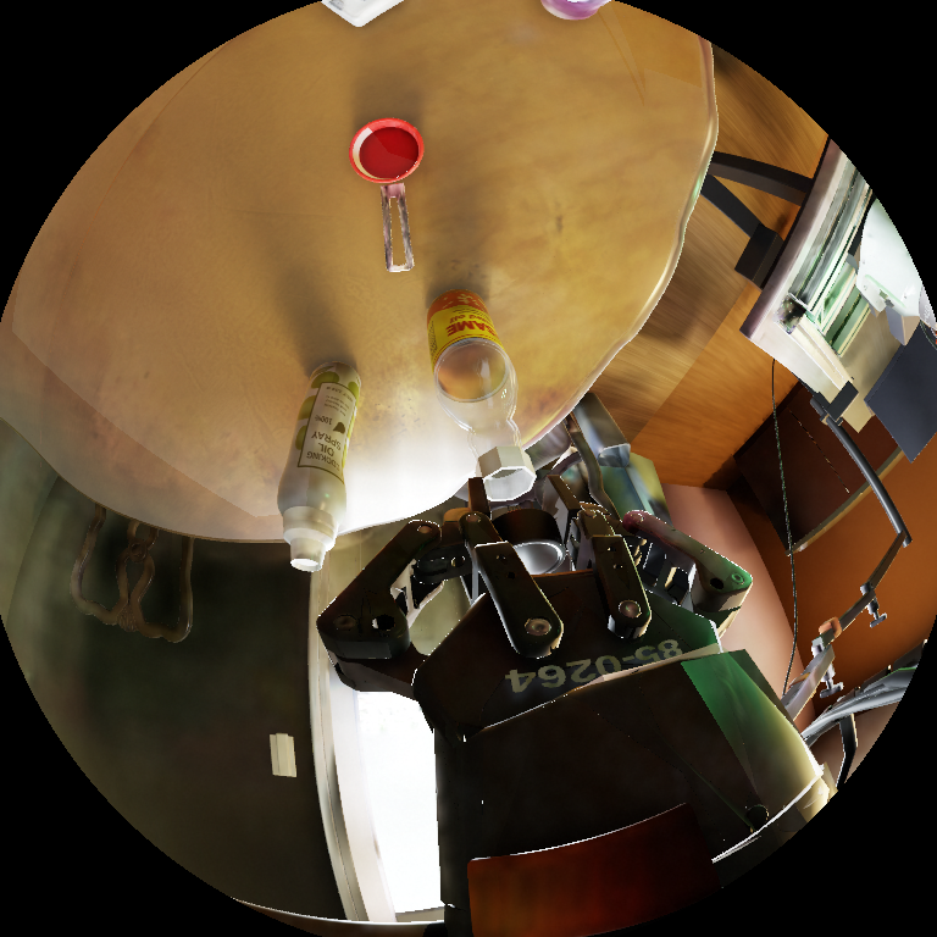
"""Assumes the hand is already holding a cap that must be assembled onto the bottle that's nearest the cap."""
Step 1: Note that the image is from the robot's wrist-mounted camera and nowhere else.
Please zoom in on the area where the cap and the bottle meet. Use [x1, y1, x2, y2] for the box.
[400, 400, 580, 580]
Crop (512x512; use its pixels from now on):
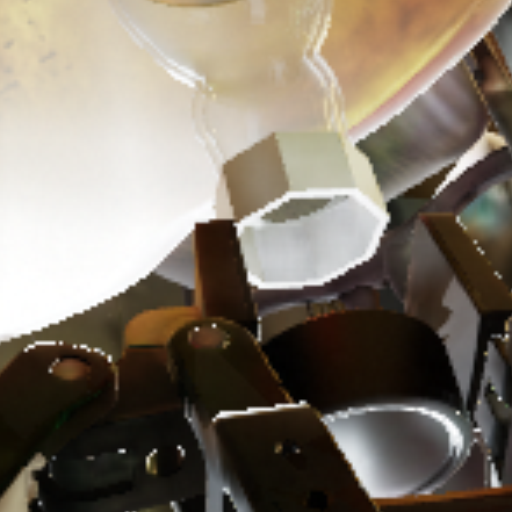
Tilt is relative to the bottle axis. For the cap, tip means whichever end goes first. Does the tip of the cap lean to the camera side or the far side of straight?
It leans to the far side, by 9°.
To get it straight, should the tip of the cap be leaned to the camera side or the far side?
Lean it 9° to the camera side.
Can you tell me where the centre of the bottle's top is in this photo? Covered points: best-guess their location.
[307, 241]
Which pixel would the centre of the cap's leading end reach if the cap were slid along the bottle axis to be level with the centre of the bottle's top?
[304, 239]
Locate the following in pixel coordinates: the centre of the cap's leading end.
[341, 377]
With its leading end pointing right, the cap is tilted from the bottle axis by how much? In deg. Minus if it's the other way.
2
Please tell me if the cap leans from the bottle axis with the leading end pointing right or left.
Right
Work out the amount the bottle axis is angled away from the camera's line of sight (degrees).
55
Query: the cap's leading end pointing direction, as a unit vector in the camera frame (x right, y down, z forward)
[-0.08, -0.67, 0.74]
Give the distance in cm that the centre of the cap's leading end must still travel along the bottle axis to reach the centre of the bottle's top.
2.82 cm
